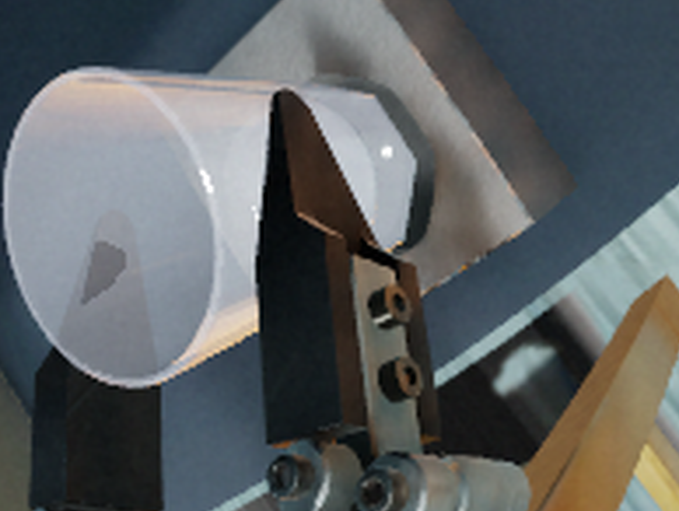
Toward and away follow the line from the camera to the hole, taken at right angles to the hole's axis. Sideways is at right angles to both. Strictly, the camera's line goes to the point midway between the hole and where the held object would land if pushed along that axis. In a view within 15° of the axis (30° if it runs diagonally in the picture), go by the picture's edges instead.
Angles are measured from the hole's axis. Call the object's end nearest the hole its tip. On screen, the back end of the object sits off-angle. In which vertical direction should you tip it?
Down
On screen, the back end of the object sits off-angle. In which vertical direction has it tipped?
Up
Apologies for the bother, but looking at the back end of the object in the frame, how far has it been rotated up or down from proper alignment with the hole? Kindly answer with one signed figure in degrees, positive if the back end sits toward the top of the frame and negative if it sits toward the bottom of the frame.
+4°
